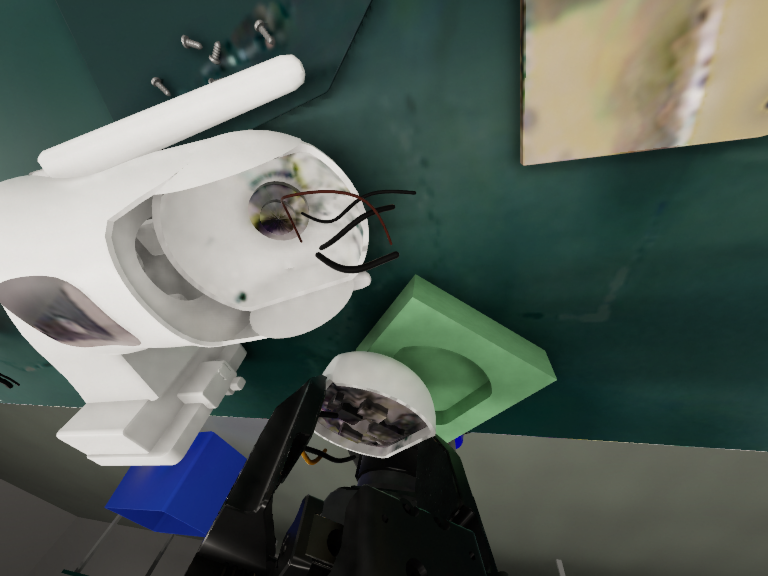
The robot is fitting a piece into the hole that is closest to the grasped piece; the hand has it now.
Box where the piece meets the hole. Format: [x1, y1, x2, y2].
[210, 210, 570, 570]
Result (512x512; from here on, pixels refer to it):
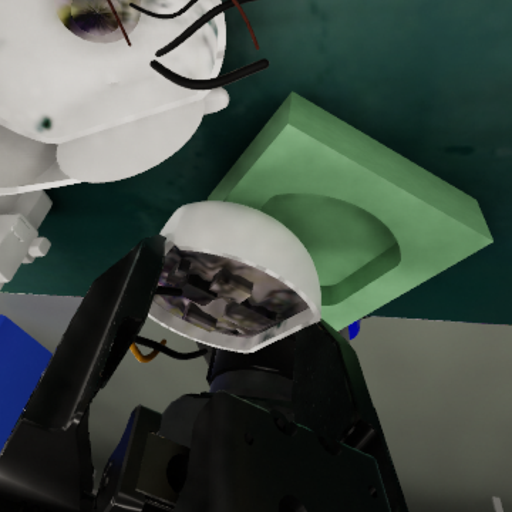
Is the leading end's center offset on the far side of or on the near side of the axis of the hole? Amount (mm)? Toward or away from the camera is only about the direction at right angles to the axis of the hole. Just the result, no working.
near side, 8.2 mm
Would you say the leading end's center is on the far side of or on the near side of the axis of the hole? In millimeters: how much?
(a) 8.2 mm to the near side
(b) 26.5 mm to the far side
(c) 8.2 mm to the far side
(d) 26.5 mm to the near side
a
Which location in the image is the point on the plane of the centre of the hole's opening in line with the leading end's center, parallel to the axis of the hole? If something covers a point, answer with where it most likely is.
(236, 233)
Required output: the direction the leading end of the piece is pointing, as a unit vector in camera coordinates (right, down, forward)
[0.21, -0.62, 0.76]
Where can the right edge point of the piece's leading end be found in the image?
(303, 258)
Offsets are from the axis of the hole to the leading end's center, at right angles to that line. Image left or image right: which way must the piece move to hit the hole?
Image right
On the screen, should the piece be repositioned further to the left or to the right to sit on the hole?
It should be repositioned further to the right.
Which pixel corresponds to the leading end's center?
(234, 243)
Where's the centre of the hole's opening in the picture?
(307, 256)
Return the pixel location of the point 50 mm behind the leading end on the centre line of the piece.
(200, 367)
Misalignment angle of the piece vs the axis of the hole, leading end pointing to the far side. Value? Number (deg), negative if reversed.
-4.4
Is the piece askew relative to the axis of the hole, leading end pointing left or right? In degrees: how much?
right, 2.9°
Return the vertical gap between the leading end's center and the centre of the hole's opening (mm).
5.9 mm
